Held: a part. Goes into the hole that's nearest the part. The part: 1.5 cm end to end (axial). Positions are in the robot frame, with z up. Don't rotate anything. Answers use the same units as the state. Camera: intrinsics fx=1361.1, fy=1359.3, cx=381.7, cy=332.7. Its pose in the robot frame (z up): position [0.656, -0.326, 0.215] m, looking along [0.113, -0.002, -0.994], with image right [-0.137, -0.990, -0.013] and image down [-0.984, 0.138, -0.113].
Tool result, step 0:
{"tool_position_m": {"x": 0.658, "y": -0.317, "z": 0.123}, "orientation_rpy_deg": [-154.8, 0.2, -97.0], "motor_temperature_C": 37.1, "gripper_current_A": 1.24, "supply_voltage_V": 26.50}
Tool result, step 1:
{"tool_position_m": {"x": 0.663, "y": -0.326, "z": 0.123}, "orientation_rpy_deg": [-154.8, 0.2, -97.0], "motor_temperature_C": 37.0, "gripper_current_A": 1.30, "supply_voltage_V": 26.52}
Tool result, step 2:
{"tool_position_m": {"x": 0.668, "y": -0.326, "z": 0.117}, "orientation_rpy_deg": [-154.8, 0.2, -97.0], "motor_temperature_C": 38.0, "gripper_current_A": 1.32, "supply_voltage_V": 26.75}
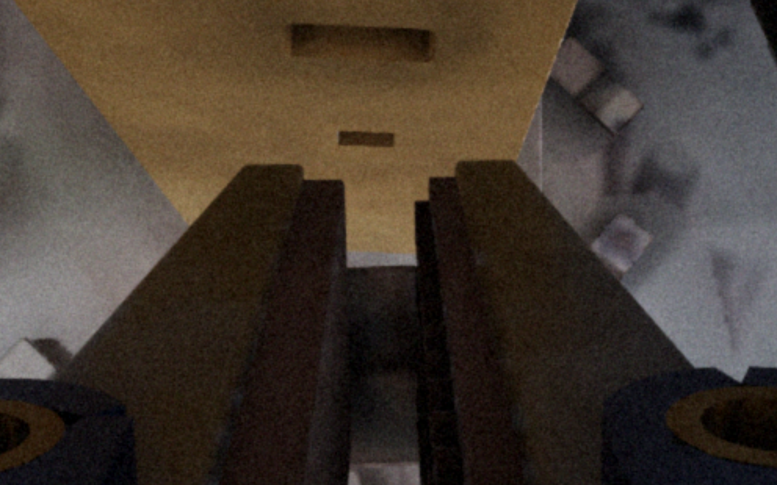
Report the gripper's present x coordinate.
0.668 m
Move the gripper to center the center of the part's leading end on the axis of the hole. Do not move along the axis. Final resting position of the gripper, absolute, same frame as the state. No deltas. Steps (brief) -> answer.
Now at {"x": 0.668, "y": -0.326, "z": 0.117}
Move by {"x": 0.000, "y": 0.002, "z": 0.003}
x: 0.668 + 0.000 = 0.668
y: -0.326 + 0.002 = -0.324
z: 0.117 + 0.003 = 0.120
Final answer: {"x": 0.668, "y": -0.324, "z": 0.120}
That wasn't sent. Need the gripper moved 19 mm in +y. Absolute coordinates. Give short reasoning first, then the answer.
Now at {"x": 0.668, "y": -0.326, "z": 0.117}
Move by {"x": 0.000, "y": 0.019, "z": 0.000}
x: 0.668 + 0.000 = 0.668
y: -0.326 + 0.019 = -0.307
z: 0.117 + 0.000 = 0.117
Final answer: {"x": 0.668, "y": -0.307, "z": 0.117}
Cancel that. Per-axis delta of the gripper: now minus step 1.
{"x": 0.005, "y": 0.000, "z": -0.006}
